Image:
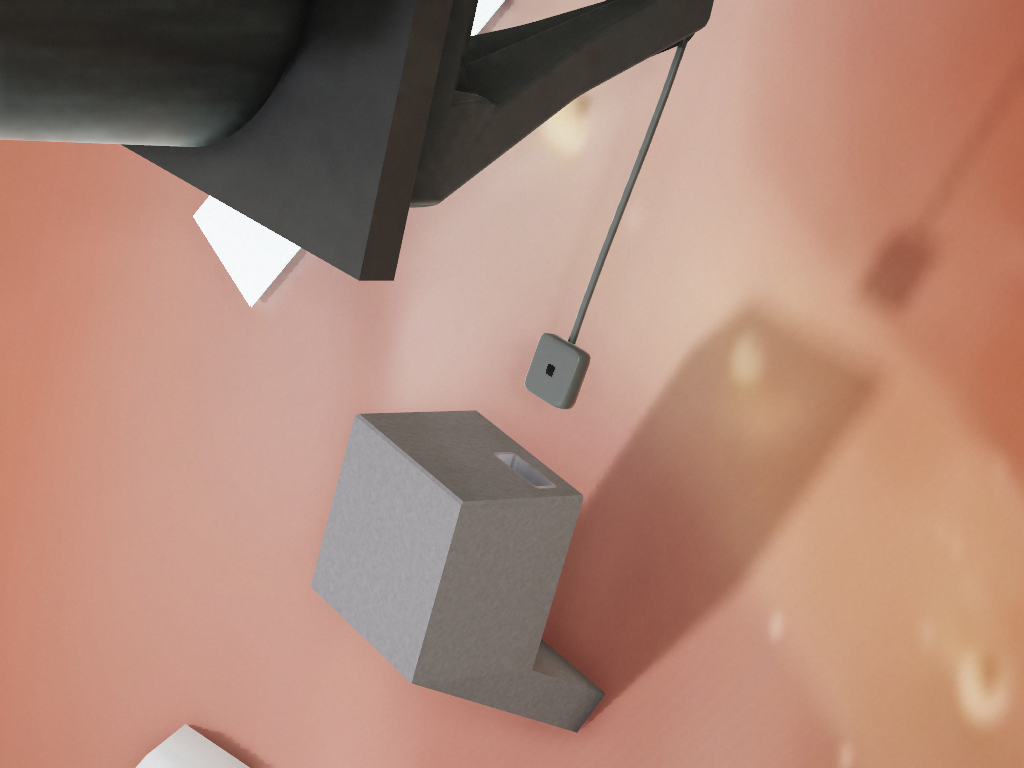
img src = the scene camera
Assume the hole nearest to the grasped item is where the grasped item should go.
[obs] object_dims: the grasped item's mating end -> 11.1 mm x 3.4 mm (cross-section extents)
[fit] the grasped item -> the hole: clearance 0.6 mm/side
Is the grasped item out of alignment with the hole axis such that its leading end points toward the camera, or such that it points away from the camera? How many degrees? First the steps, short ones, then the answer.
If it were straight, the grasped item would be seen about 69° from end-on
It's seen about 76° from end-on
Its back end leans 76 - 69 = 7° away from the camera, so its leading end points toward the camera
=> 7° toward
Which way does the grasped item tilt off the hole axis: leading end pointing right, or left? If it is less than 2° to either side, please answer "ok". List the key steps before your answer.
Leading end at (546, 400)
50 mm back along its center line: (648, 130)
If it were straight, that would be at (624, 129)
The difference has a component of 23.4 px right
At about 5.98 px/mm, that's 23.4 / 5.98 = 3.9 mm
Its back end leans asin(3.9 / 50) = 4° that way, so its leading end points left
=> left
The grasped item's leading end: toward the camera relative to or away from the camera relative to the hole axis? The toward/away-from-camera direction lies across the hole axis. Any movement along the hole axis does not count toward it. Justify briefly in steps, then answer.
Leading end at (546, 400), hole at (524, 470)
Gap along the axis ≈ 15.2 mm
Pushed straight in, it lands at (523, 479)
Its miss has a component of 8.9 px toward the camera
Scale that way ≈ 2.15 px/mm
Offset = 8.9 / 2.15 = 4.1 mm
=> toward
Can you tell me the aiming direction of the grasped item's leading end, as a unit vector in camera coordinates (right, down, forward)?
[-0.34, 0.91, 0.23]
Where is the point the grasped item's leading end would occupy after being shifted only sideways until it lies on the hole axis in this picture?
(547, 392)
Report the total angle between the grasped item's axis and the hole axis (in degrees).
8
